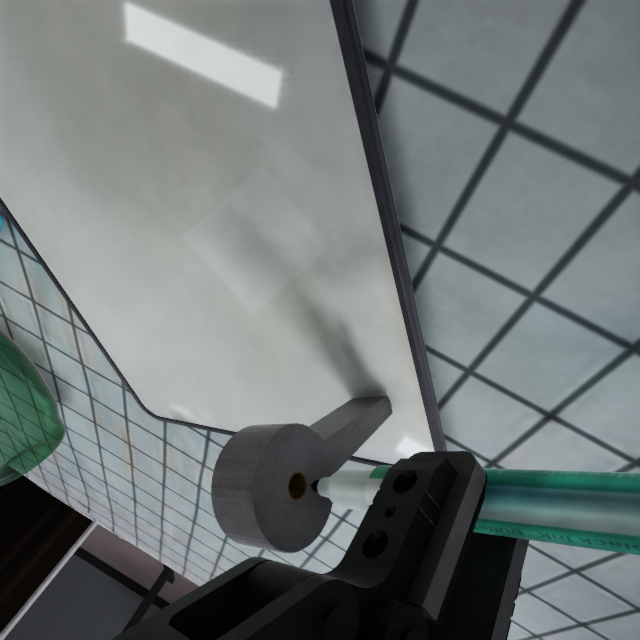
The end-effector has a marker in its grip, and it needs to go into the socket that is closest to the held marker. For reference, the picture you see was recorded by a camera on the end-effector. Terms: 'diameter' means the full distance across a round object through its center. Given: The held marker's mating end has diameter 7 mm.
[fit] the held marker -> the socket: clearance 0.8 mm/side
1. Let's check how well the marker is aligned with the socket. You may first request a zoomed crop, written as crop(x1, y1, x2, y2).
crop(270, 420, 380, 530)
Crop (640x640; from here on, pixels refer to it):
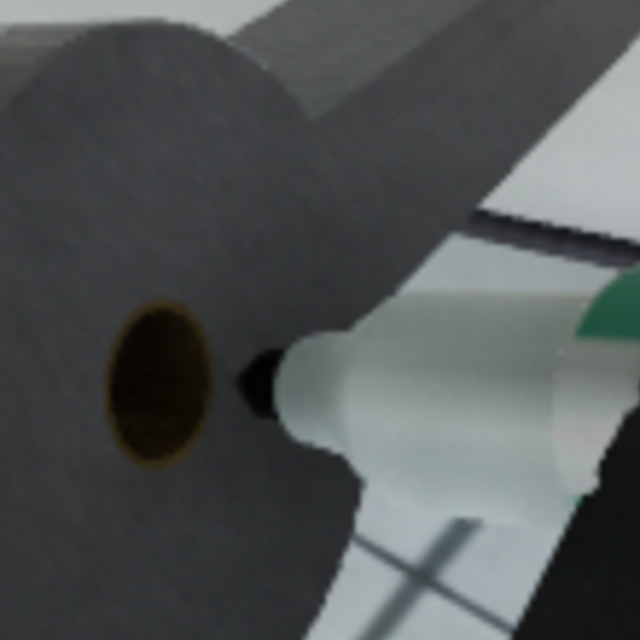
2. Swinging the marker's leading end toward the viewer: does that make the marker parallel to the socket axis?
yes
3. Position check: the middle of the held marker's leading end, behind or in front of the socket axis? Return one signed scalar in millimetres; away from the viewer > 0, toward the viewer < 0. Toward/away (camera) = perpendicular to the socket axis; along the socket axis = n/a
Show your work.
Leading end at (243, 383), socket at (160, 383)
Gap along the axis ≈ 1.8 mm
Pushed straight in, it lands at (220, 381)
Its miss has a component of 60.3 px away from the viewer
Scale that way ≈ 10.92 px/mm
Offset = 60.3 / 10.92 = 5.5 mm
Answer: +5.5
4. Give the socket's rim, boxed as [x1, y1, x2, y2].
[111, 308, 207, 459]
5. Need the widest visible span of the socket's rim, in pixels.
151
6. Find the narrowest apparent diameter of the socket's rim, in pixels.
96
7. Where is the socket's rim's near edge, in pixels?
(110, 380)
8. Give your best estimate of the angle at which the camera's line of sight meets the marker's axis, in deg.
38
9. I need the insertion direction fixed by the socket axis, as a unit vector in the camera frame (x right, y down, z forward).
[-0.77, 0.16, 0.62]
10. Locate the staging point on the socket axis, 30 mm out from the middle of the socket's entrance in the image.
(573, 414)
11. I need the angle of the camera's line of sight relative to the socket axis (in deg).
48
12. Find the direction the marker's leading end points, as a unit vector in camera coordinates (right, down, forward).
[-0.63, 0.21, 0.75]
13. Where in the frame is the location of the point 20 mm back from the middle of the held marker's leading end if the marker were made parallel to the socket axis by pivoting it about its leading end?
(509, 402)
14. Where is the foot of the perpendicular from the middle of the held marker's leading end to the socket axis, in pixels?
(182, 385)
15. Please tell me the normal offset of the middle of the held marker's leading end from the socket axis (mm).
5.5
